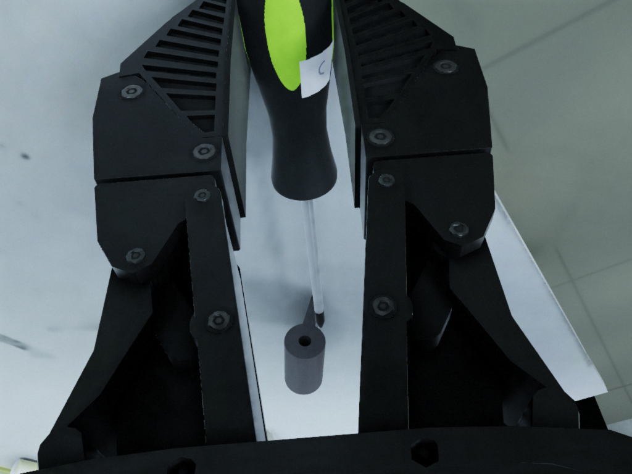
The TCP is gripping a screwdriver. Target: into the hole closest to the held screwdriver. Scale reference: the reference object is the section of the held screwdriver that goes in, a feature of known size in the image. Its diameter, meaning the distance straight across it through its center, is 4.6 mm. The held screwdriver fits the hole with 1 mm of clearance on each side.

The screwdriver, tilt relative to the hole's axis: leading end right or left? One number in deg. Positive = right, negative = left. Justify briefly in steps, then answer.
Leading end at (320, 326)
50 mm back along its center line: (314, 264)
If it were straight, that would be at (325, 262)
The difference has a component of 11.3 px left
At about 2.33 px/mm, that's 11.3 / 2.33 = 4.8 mm
Its rear end leans asin(4.8 / 50) = 6° that way, so its leading end points right
So: 6
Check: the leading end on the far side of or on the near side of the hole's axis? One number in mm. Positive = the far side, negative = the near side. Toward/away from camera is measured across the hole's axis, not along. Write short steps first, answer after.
Leading end at (320, 326), hole at (304, 340)
Gap along the axis ≈ 16.5 mm
Pushed straight in, it lands at (319, 344)
Its miss has a component of 2.6 px to the near side
Scale that way ≈ 1.67 px/mm
Offset = 2.6 / 1.67 = 1.6 mm
So: -1.6
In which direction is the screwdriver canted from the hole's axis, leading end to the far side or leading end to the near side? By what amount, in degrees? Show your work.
If it were straight, the screwdriver would be seen about 33° from end-on
It's seen about 32° from end-on
Its rear end leans 33 - 32 = 1° to the near side, so its leading end points to the far side
So: far side, 1°
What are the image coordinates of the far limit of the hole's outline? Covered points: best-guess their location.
(305, 335)
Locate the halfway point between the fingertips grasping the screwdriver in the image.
(287, 22)
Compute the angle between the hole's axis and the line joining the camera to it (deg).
32°
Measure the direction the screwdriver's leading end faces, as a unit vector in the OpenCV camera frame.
[0.06, 0.65, 0.75]
